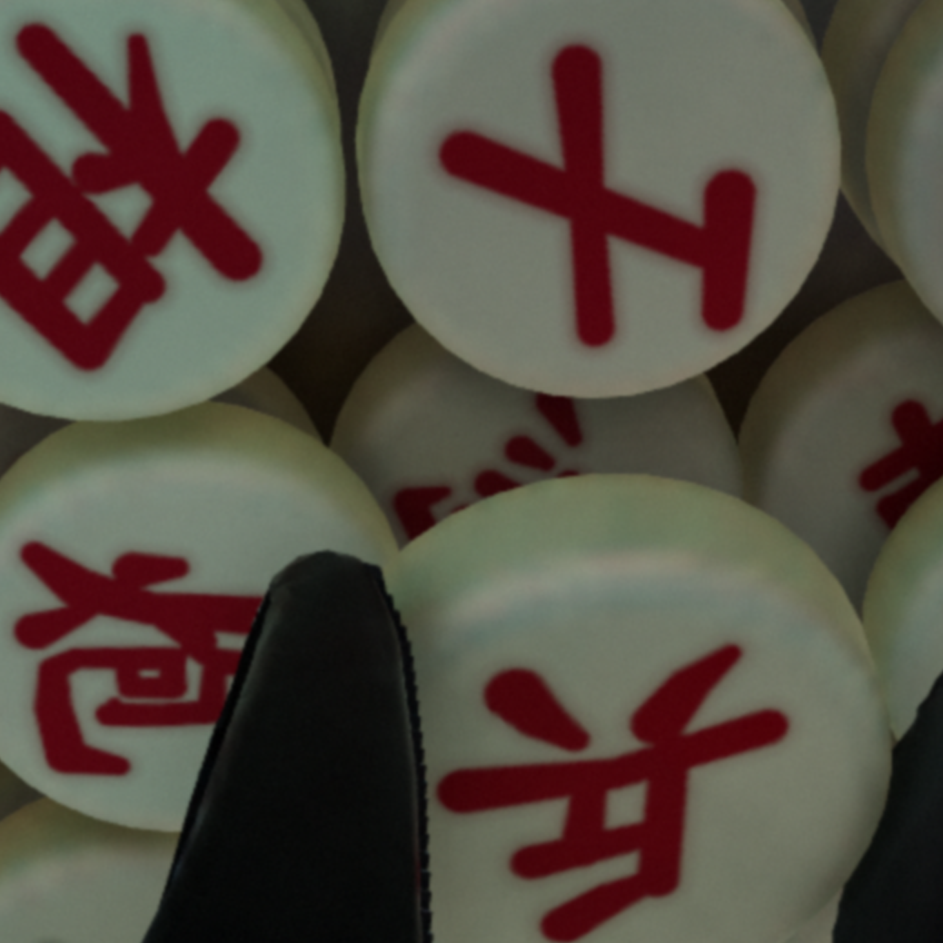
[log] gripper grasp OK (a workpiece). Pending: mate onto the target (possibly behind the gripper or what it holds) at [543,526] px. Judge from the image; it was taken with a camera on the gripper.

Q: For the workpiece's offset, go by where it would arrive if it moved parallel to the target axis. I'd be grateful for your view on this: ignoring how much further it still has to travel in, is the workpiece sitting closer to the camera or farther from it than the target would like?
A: closer

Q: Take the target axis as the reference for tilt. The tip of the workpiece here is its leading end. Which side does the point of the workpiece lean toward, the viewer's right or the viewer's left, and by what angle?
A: The viewer's right, 3°

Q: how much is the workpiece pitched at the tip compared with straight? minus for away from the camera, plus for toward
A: +3°

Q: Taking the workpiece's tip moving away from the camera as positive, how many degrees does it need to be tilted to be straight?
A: 3°
